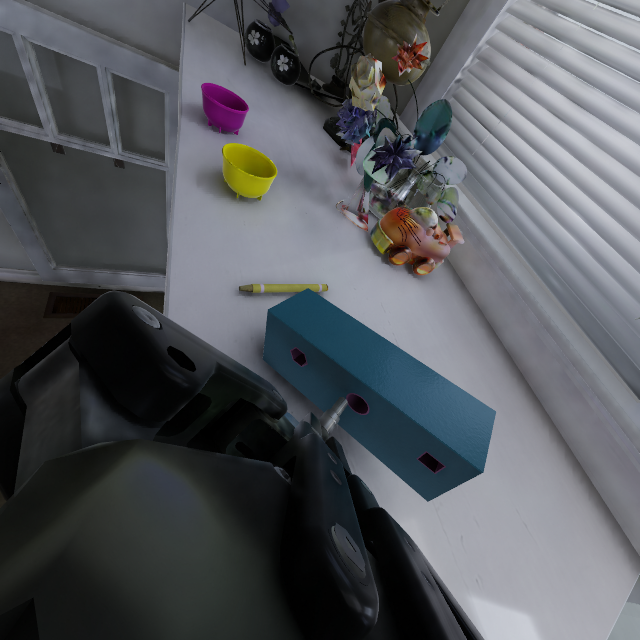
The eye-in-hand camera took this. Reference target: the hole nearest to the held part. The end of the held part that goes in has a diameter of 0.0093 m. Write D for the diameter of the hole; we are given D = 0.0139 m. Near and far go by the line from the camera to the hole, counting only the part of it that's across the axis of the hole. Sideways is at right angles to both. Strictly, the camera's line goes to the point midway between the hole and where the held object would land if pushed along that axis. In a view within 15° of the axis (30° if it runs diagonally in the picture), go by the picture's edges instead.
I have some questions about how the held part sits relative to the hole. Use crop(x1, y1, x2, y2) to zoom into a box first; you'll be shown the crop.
crop(310, 350, 410, 450)
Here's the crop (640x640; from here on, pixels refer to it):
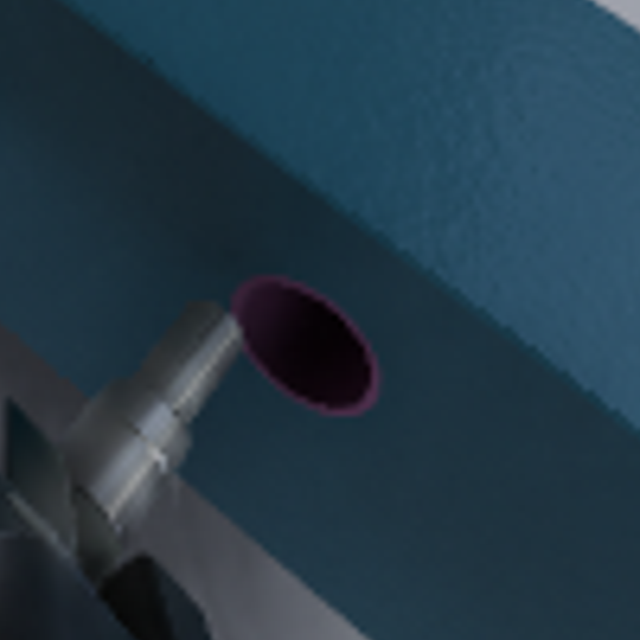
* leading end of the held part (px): (217, 323)
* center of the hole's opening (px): (303, 346)
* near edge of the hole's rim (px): (333, 311)
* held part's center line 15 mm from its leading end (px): (122, 450)
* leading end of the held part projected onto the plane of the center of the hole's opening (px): (252, 282)

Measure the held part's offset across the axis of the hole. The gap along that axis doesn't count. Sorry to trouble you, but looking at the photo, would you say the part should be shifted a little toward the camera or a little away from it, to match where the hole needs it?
away

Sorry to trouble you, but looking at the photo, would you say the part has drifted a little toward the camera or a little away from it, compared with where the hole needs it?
toward

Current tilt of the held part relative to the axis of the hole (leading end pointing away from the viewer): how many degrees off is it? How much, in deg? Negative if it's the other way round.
-4
